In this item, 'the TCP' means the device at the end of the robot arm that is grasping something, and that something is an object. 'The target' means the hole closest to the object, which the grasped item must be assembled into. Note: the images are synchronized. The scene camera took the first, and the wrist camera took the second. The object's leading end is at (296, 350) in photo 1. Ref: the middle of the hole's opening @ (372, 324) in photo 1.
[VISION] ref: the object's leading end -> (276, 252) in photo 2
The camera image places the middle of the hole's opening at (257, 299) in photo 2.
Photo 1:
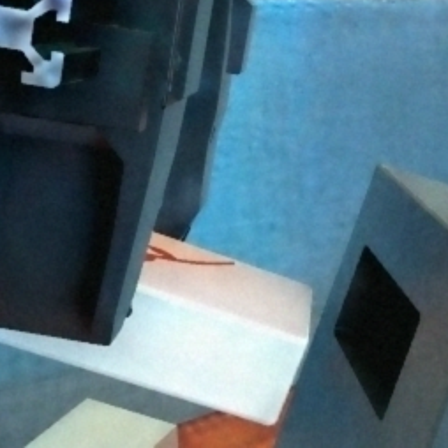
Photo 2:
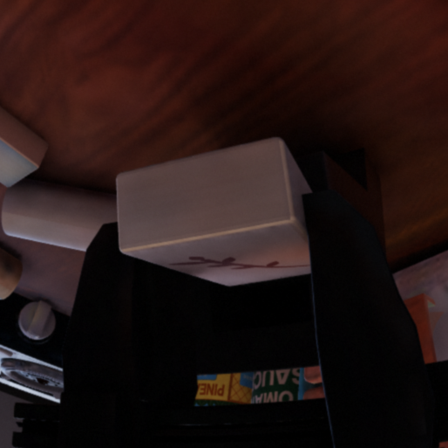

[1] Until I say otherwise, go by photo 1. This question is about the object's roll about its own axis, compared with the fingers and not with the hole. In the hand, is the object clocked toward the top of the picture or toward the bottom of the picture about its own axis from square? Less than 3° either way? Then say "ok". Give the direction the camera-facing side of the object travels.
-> ok
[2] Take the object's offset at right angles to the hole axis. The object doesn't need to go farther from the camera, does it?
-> No, it doesn't.
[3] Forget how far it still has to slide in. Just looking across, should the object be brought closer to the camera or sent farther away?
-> closer
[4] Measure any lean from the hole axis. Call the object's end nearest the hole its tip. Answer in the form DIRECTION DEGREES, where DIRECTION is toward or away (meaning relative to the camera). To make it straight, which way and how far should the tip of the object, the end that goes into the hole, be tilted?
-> away 12
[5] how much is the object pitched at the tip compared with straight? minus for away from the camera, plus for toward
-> +12°
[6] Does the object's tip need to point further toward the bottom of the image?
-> No
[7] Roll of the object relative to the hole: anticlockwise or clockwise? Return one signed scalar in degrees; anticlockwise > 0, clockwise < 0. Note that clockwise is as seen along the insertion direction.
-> 1
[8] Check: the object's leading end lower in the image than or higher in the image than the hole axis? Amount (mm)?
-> lower, 6.5 mm
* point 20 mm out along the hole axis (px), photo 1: (248, 296)
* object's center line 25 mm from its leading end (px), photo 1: (146, 301)
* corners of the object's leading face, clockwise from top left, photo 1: (314, 285), (310, 341), (274, 430), (284, 358)
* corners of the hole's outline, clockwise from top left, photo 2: (208, 279), (306, 261), (312, 320), (212, 333)
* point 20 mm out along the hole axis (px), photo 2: (220, 293)
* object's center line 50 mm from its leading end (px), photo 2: (216, 209)
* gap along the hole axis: 6.7 mm
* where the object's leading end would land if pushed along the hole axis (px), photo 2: (287, 256)
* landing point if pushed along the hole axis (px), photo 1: (334, 358)
